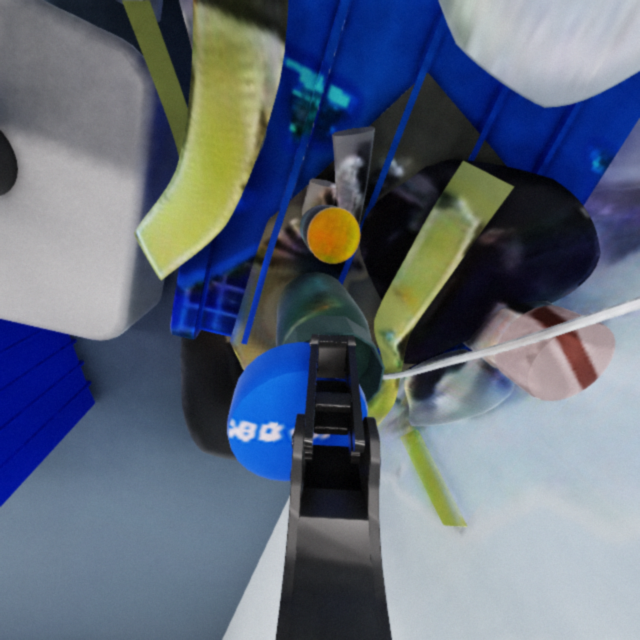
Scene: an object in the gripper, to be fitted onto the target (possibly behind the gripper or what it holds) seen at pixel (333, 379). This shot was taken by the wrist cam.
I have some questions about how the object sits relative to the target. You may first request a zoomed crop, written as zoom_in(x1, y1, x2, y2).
zoom_in(160, 190, 490, 520)
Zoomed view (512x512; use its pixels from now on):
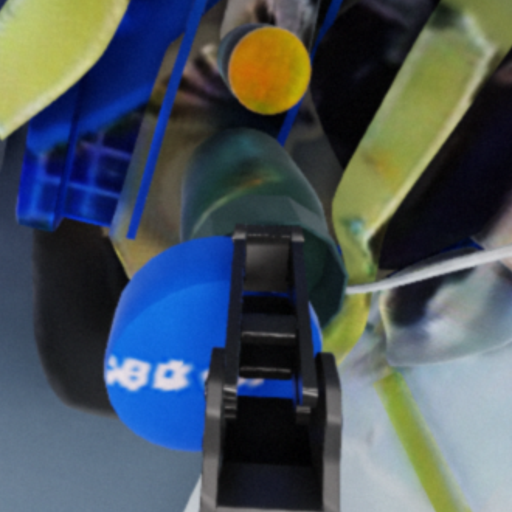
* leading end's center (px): (213, 321)
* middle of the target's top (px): (268, 293)
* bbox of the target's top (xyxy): [187, 220, 346, 355]
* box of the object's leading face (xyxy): [115, 236, 304, 394]
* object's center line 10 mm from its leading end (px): (216, 338)
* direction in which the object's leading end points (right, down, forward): [-0.18, -0.37, 0.91]
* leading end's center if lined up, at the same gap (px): (272, 306)
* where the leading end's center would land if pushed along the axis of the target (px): (212, 307)
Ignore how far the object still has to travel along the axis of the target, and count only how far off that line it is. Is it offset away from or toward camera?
Away
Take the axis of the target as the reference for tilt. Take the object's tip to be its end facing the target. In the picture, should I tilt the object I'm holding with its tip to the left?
No
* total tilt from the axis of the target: 3°
